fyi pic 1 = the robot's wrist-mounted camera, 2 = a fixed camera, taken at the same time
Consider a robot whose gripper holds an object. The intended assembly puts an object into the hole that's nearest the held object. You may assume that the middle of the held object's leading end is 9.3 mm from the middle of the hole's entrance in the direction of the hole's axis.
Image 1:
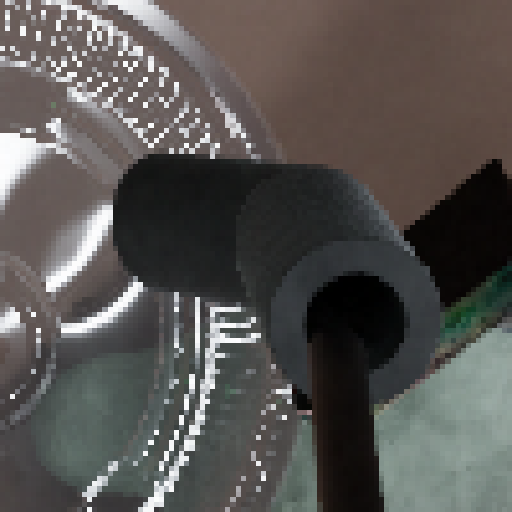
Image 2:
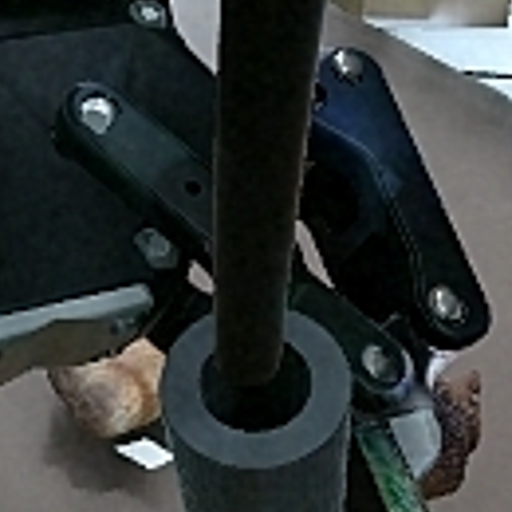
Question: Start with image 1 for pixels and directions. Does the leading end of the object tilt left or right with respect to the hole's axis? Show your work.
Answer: Leading end at [336, 352]
30 mm back along its center line: [346, 458]
If it were straight, that would be at [375, 430]
The difference has a component of 28.6 px left
At about 10.85 px/mm, that's 28.6 / 10.85 = 2.6 mm
Its rear end leans asin(2.6 / 30) = 5° that way, so its leading end points right
So: Right

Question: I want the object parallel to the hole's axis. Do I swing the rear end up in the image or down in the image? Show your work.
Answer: Leading end at [336, 352]
30 mm back along its center line: [346, 458]
If it were straight, that would be at [375, 430]
The difference has a component of 28.2 px down in the image
At about 10.52 px/mm, that's 28.2 / 10.52 = 2.7 mm
Its rear end leans asin(2.7 / 30) = 5° that way, so its leading end points up in the image
So: Up

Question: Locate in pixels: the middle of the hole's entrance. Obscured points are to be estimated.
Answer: [356, 323]

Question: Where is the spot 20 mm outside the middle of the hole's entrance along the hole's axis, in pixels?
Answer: [381, 369]

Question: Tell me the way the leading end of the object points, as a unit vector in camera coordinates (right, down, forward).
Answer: [-0.06, -0.36, 0.93]

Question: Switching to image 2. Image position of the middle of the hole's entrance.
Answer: [255, 382]

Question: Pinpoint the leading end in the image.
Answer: [247, 357]

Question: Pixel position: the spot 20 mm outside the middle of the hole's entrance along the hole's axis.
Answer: [248, 248]

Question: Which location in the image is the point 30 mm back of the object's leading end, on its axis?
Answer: [261, 137]

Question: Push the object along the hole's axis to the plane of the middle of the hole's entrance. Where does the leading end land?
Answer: [251, 411]

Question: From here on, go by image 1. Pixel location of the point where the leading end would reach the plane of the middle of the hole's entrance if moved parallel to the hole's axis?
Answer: [325, 331]

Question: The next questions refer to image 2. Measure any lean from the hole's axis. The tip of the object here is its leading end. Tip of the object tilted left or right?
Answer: Left
